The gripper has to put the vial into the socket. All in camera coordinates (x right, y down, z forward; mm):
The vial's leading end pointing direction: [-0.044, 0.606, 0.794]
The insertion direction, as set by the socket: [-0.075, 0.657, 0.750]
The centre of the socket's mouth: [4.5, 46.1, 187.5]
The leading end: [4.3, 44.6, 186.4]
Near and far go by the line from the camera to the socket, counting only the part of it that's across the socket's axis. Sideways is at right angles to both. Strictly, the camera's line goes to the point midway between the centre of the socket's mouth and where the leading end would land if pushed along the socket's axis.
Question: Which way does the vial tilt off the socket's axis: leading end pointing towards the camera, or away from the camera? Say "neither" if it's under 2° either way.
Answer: away
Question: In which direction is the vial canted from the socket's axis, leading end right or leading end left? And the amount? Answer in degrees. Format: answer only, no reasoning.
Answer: 1.0° right
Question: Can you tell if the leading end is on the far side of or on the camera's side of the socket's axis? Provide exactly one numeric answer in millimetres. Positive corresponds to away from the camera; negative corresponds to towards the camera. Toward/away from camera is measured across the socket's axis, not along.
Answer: 0.3
